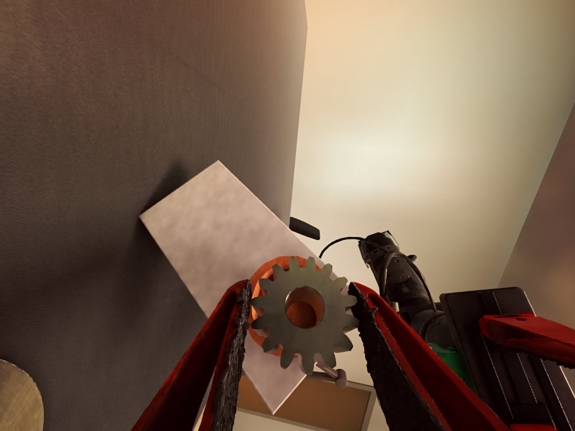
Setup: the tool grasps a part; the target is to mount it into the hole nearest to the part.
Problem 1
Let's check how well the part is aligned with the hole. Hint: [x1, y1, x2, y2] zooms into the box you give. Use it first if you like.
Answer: [170, 201, 400, 431]
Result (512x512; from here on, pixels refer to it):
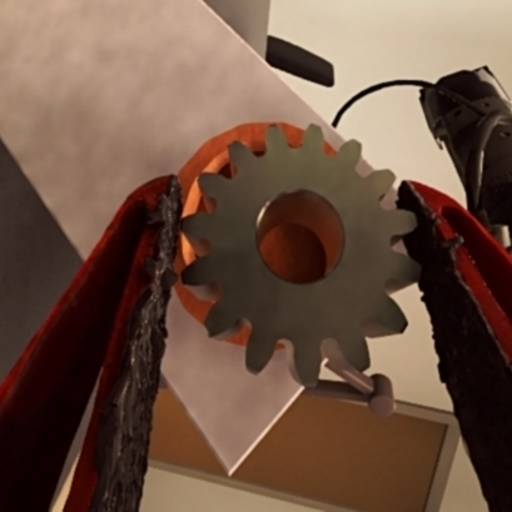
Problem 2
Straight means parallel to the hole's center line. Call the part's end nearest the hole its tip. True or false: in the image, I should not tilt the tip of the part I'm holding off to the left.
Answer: True
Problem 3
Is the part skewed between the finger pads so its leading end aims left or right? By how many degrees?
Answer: Right, 1°
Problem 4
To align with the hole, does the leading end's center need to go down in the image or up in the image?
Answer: Up
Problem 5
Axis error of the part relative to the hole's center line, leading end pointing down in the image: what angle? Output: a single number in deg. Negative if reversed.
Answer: 10
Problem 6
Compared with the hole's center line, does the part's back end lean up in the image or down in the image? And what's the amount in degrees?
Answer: Up, 10°
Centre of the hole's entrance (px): (265, 224)
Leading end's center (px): (292, 259)
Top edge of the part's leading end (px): (288, 164)
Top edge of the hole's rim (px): (265, 139)
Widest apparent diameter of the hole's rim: 185 px
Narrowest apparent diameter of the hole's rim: 169 px
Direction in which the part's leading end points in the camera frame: [0.00, 0.57, 0.82]
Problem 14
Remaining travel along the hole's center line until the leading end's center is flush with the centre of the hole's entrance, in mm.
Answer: Can't tell exactly when looking along the axis: roughly 6 to 20 mm. A side view would help.
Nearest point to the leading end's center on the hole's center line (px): (262, 221)
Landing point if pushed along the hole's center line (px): (292, 258)
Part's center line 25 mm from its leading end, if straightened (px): (291, 261)
